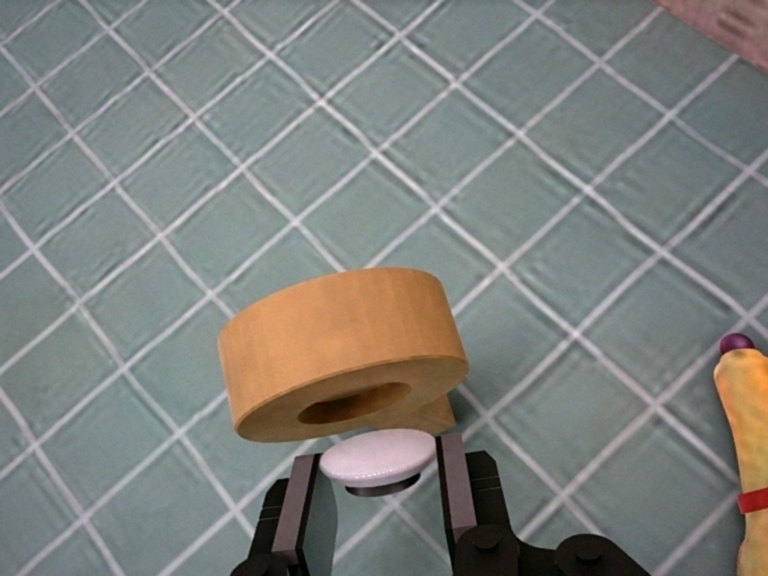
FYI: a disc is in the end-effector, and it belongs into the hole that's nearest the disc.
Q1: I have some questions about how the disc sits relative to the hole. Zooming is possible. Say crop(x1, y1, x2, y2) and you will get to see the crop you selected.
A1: crop(250, 290, 520, 560)
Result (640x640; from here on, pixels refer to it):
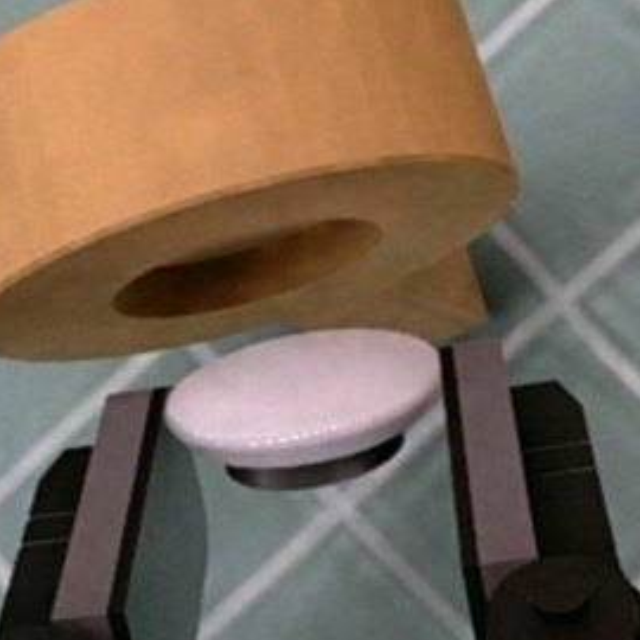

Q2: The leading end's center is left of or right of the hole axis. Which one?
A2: right

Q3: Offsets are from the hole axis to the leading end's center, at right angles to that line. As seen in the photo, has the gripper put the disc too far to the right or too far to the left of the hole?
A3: It has put it too far to the right.

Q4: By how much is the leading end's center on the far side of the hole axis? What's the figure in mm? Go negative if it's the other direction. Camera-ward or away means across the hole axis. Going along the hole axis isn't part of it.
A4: -10.8

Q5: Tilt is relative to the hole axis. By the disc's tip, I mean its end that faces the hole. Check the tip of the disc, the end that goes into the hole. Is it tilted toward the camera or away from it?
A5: Toward the camera

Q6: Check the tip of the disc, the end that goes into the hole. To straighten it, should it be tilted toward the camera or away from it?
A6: Away from it
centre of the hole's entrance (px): (249, 270)
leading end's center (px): (298, 353)
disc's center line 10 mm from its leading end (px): (314, 443)
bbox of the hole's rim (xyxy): [111, 219, 383, 318]
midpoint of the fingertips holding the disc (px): (319, 473)
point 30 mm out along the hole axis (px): (320, 538)
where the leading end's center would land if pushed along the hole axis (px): (267, 240)
